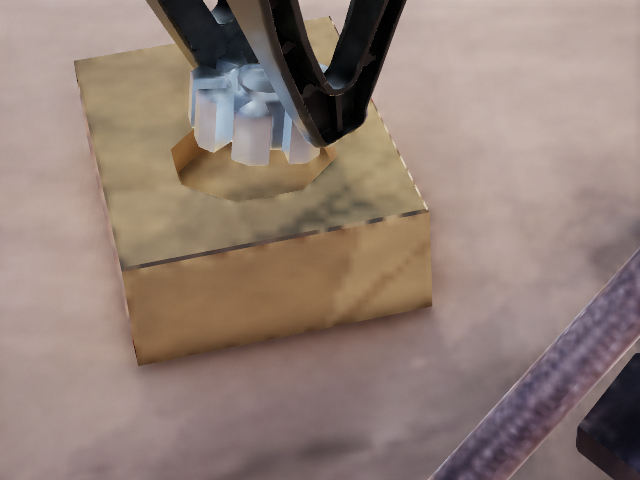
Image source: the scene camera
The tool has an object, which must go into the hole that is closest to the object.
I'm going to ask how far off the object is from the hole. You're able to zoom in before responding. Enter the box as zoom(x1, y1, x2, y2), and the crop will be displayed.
zoom(120, 20, 470, 370)
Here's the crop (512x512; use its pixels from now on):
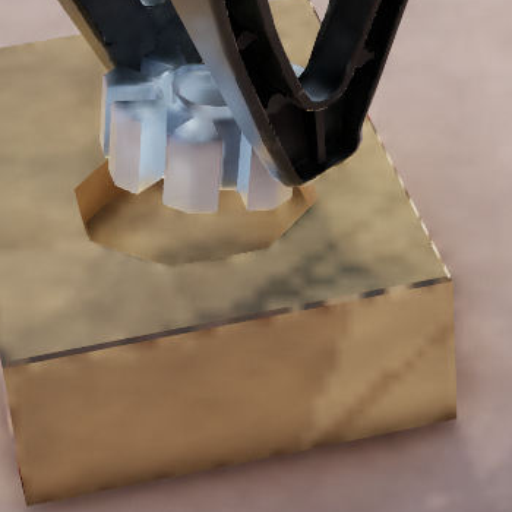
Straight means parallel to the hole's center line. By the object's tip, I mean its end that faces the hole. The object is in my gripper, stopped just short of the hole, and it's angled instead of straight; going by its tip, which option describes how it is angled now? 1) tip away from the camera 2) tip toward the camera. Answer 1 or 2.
2
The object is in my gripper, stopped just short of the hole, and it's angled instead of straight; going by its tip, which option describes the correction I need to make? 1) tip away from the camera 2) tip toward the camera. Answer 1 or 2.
1
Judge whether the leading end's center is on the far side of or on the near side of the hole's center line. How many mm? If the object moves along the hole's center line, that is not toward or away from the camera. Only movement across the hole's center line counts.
7.8 mm to the near side
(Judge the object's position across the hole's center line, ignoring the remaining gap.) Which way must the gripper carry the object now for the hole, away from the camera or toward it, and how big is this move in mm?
Away from the camera, 7.8 mm.
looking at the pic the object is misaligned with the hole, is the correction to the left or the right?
to the left
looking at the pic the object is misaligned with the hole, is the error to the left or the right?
to the right
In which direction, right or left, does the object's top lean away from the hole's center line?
Right
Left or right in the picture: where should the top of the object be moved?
Left
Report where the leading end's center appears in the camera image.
[209, 162]
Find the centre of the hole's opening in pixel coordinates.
[195, 193]
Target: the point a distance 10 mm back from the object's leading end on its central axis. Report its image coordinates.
[213, 101]
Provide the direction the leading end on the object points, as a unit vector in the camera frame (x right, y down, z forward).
[-0.08, 0.85, 0.53]
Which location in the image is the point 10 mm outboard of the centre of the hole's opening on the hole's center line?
[189, 137]
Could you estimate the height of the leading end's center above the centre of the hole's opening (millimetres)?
10.4
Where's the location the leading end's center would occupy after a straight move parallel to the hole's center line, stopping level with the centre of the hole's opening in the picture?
[215, 220]
